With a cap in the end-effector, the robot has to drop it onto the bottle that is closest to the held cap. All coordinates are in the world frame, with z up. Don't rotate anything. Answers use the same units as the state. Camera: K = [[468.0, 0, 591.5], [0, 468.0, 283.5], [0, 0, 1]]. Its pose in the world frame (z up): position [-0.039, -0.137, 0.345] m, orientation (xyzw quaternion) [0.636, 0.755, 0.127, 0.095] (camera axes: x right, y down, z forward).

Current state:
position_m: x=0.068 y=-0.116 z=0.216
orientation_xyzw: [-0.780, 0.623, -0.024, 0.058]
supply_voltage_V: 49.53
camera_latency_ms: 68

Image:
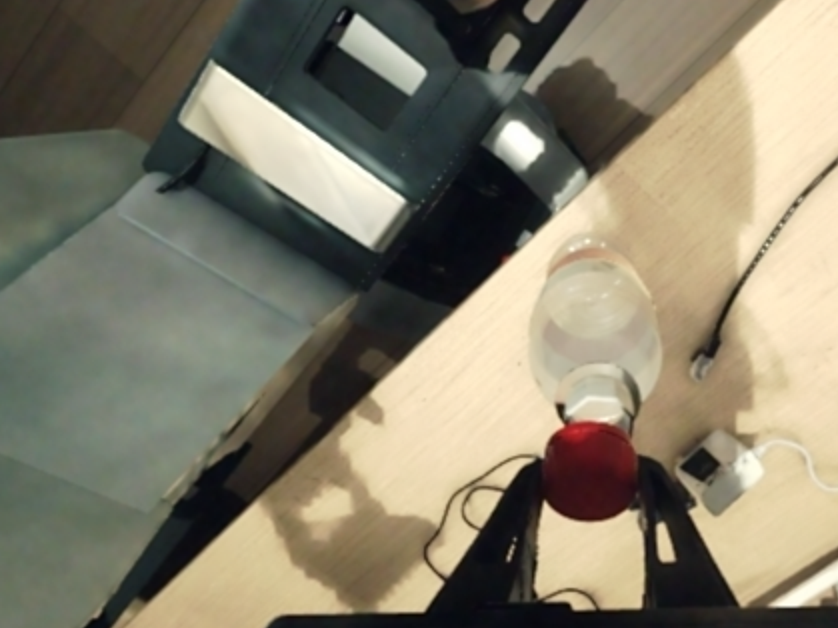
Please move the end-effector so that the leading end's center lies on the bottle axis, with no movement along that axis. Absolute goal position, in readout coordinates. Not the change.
x=0.063 y=-0.113 z=0.216
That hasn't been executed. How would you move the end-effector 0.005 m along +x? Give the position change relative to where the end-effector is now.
x=0.005 y=0.000 z=0.000
